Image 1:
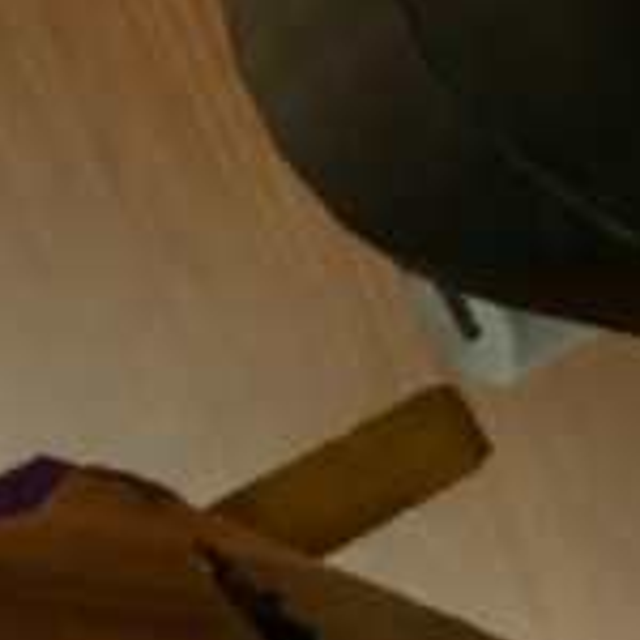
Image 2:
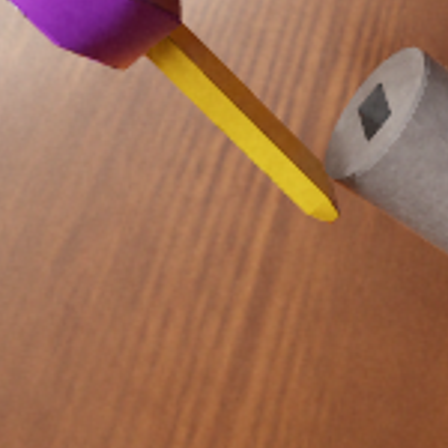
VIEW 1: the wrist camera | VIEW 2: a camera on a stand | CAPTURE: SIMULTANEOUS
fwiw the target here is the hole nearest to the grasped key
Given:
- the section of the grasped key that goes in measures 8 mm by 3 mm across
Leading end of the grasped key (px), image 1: (472, 418)

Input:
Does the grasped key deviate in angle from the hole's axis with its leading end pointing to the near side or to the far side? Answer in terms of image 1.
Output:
Far side

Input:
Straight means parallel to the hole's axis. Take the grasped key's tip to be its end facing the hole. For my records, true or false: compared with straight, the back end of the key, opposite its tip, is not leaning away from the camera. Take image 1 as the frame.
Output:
True
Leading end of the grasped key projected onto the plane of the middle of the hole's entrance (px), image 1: (477, 415)
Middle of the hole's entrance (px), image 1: (447, 289)
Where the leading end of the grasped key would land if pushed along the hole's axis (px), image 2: (336, 208)
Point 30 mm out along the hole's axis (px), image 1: (111, 464)
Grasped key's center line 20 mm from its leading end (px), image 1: (279, 525)

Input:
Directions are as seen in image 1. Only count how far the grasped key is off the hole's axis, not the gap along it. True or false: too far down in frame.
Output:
True

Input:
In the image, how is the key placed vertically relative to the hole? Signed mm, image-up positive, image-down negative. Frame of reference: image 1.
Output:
-10 mm
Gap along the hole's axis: 0 mm
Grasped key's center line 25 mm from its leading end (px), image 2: (170, 44)
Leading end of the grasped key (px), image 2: (332, 205)
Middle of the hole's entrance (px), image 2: (374, 111)

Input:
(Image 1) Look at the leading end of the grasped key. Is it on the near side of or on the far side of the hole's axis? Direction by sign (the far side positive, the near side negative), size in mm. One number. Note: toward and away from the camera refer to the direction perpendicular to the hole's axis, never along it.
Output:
8
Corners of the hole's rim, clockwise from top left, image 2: (380, 81), (391, 114), (367, 143), (357, 108)

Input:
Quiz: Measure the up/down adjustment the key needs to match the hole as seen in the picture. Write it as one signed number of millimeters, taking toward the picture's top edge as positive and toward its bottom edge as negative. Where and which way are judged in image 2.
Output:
+11 mm

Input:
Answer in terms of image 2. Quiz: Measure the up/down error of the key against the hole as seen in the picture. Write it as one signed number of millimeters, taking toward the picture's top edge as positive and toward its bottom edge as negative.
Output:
-11 mm
